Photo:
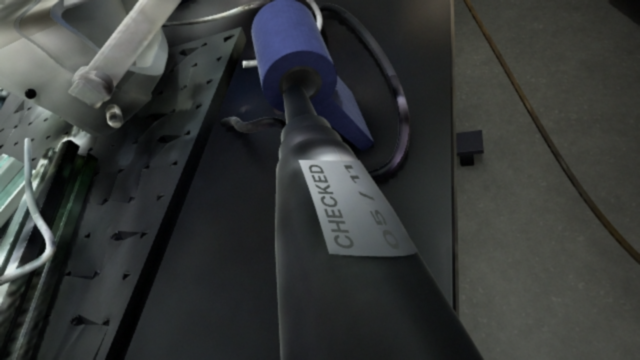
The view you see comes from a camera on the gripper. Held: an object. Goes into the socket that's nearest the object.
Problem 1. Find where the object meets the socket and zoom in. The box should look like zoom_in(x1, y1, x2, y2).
zoom_in(190, 20, 350, 180)
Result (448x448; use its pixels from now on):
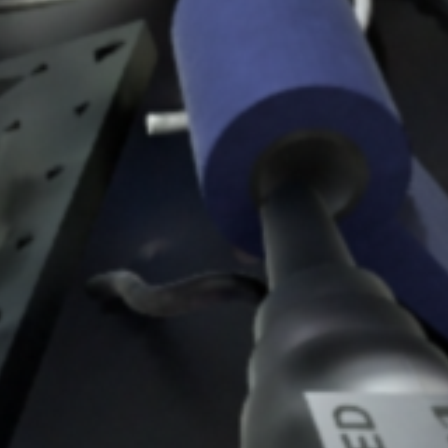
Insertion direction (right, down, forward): [-0.21, -0.74, 0.63]
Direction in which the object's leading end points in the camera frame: [-0.21, -0.70, 0.69]
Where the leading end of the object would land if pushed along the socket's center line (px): [289, 199]
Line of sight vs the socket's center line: 36.4 degrees
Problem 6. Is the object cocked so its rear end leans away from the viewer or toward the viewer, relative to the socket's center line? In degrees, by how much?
4.1 degrees toward
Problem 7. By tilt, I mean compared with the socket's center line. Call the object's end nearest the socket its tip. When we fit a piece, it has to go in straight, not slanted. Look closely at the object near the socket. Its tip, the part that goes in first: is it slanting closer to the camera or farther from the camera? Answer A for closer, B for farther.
B
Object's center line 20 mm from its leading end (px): [315, 284]
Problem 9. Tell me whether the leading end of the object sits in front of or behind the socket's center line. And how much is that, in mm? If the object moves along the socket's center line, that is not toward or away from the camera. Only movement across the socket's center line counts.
2.2 mm behind
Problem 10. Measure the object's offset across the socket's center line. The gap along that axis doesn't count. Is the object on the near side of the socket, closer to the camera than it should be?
No
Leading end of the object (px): [292, 209]
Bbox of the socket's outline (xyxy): [259, 137, 358, 222]
